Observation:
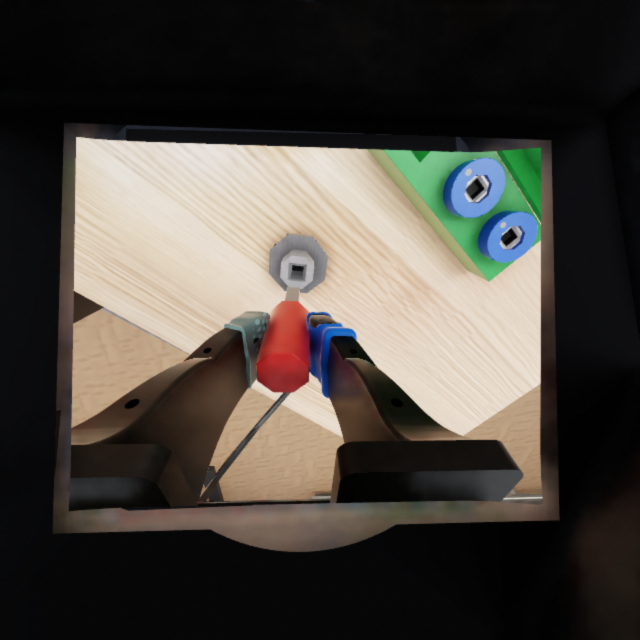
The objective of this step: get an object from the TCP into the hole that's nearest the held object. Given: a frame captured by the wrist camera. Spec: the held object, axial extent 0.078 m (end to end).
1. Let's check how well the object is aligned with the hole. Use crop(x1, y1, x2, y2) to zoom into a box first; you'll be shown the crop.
crop(230, 220, 330, 320)
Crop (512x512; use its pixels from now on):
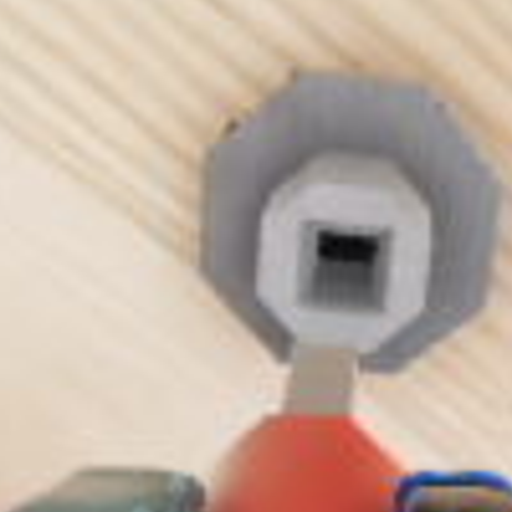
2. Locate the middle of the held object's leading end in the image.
(325, 368)
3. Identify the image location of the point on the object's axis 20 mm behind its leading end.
(316, 438)
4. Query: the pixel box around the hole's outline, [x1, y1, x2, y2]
[297, 222, 389, 314]
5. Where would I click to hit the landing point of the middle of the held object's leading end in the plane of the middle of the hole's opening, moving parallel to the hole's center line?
(338, 291)
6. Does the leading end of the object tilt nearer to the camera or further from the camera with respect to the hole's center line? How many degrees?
1° nearer
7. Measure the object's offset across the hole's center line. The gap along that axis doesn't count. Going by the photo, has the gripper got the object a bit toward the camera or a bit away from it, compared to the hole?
A bit away from the camera, 3 mm.
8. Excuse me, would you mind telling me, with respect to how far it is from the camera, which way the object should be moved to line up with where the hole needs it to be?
Nearer the camera
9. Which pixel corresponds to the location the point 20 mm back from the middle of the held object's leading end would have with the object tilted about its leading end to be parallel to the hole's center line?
(315, 433)
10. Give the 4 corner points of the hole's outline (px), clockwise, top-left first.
(303, 222), (389, 232), (381, 314), (297, 305)
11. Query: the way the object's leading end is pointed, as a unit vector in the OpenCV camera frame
[-0.04, -0.48, 0.88]
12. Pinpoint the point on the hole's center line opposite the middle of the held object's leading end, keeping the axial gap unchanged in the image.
(331, 343)
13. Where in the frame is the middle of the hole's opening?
(343, 269)
